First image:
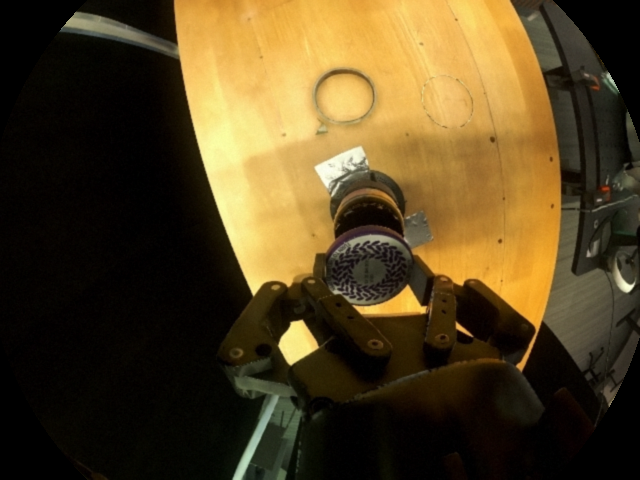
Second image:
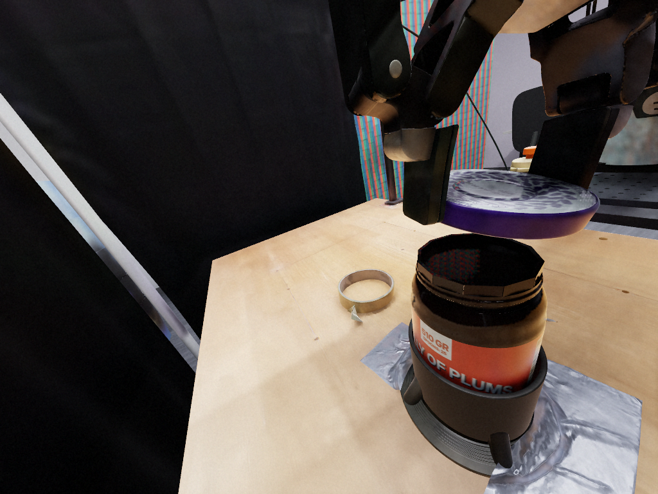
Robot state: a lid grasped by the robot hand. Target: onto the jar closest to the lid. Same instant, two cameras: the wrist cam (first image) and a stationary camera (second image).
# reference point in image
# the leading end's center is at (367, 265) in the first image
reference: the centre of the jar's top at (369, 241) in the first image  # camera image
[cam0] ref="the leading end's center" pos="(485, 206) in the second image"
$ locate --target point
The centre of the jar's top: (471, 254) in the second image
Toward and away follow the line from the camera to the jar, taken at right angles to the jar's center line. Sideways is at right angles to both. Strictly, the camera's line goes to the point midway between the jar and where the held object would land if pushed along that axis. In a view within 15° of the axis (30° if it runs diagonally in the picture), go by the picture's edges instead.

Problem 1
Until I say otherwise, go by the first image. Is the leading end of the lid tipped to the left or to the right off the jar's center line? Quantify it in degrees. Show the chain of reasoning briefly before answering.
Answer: Leading end at (367, 265)
10 mm back along its center line: (369, 273)
If it were straight, that would be at (367, 272)
The difference has a component of 1.9 px to the right
At about 1.42 px/mm, that's 1.9 / 1.42 = 1.3 mm
Its rear end leans asin(1.3 / 10) = 7° that way, so its leading end points to the left
Answer: Left, 7 degrees

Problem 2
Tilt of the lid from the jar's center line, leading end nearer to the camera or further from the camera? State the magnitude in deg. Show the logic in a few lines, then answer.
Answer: If it were straight, the lid would be seen about 27° from end-on
It's seen about 37° from end-on
Its rear end leans 37 - 27 = 10° further from the camera, so its leading end points nearer to the camera
Answer: Nearer, 10 degrees

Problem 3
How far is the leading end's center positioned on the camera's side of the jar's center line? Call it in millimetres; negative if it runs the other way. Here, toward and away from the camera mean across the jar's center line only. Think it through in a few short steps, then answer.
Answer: The first image: leading end at (367, 265), jar at (369, 241)
The second image: leading end at (485, 206), jar at (471, 254)
Let g be the gap along the axis, d the offset away from the first image's camera, and s the offset to the right in the first image
s ≈ -1.8 mm
In the first image it looks 17.8 mm out along the axis: 0.35 g + 0.93 d + 0.01 s = 17.8
In the second image it looks 24.0 mm out along the axis: 0.86 g - 0.33 d + 0.38 s = 24.0
Solving: g = 31.5 mm, d = 7.3 mm
Answer: -7.3
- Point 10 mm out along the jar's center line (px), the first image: (369, 245)
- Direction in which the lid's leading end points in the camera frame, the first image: [0.03, -0.49, 0.87]
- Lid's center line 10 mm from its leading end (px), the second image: (492, 185)
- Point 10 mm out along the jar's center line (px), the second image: (472, 239)
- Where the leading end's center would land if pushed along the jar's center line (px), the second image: (480, 260)
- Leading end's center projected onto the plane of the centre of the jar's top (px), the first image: (367, 249)

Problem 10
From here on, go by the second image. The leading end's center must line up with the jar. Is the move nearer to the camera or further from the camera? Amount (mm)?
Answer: Further, 5.9 mm

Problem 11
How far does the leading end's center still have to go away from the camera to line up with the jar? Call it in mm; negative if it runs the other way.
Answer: 5.9
